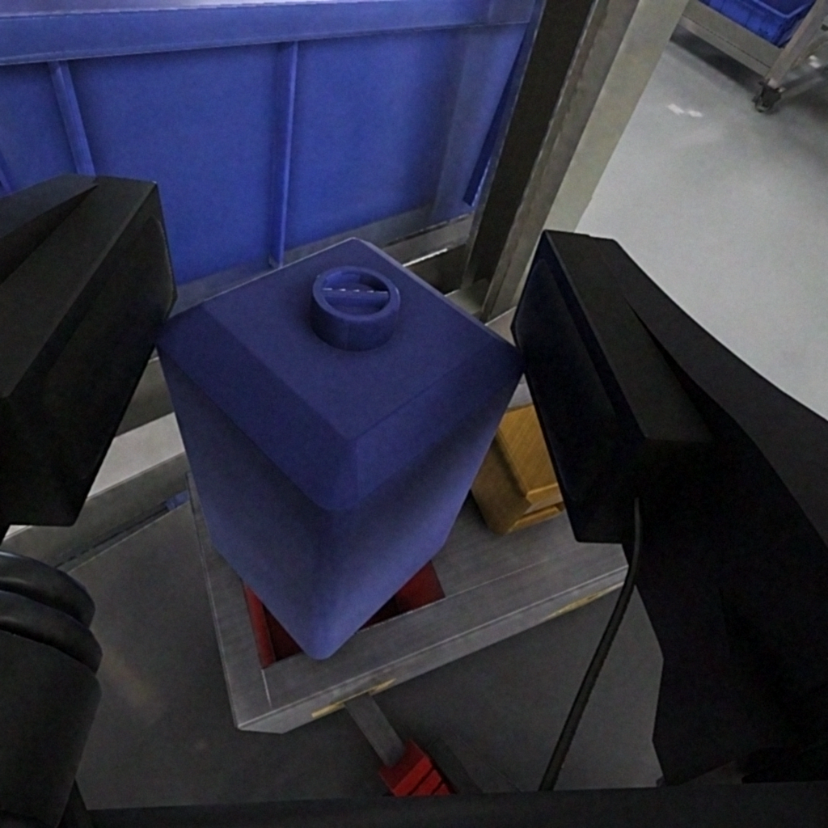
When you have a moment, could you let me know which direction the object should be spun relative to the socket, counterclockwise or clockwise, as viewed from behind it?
Clockwise
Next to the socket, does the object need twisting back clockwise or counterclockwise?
clockwise
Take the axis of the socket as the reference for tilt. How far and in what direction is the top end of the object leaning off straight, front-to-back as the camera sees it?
8° away from the camera
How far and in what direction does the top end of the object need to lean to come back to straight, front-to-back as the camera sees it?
8° toward the camera
